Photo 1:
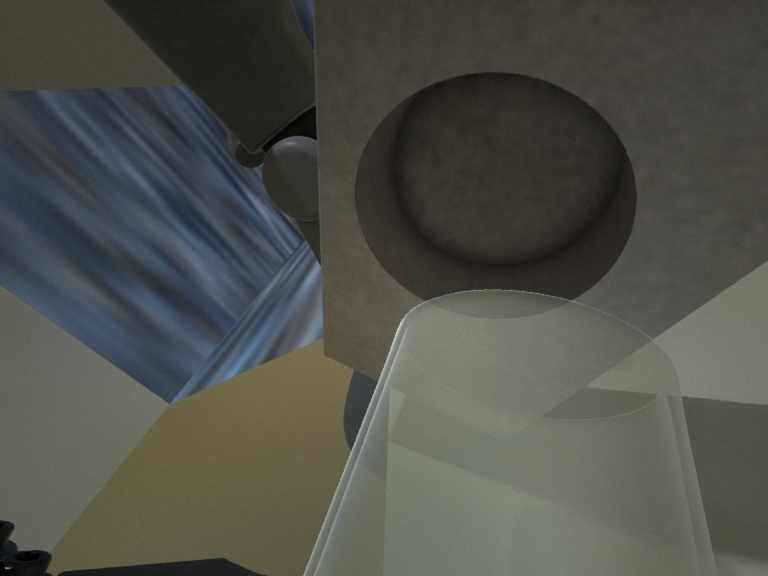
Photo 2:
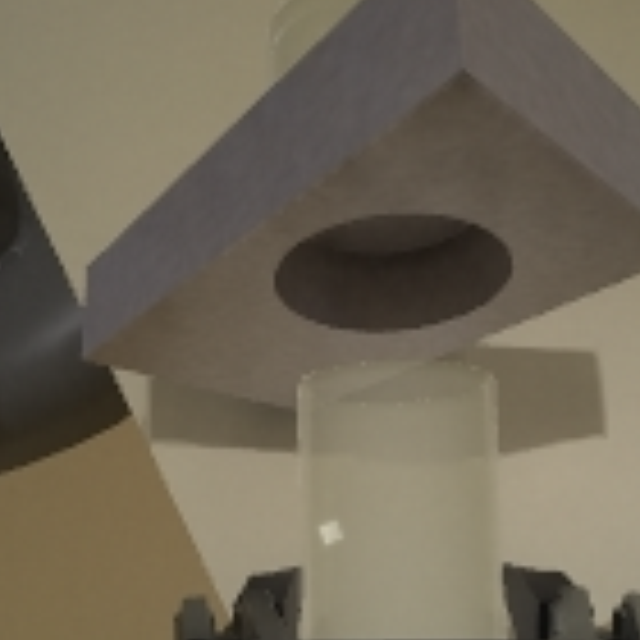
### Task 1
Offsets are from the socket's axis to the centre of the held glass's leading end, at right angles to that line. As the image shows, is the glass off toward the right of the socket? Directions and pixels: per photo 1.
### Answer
Yes

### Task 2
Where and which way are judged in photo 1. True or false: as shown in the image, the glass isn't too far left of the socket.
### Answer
True

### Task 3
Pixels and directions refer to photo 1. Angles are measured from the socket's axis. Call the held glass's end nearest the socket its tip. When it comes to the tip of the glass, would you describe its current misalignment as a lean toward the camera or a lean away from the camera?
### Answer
Toward

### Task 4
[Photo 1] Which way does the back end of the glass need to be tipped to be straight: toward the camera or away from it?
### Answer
The back end needs to be tipped toward the camera.

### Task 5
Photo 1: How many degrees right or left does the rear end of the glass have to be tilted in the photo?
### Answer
3° left.

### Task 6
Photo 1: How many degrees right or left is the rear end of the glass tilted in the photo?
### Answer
3° right.

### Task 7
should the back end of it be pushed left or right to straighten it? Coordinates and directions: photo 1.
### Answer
left

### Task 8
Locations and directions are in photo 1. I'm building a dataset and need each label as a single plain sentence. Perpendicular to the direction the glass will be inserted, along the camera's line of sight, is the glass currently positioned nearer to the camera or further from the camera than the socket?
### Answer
It is positioned further from the camera.
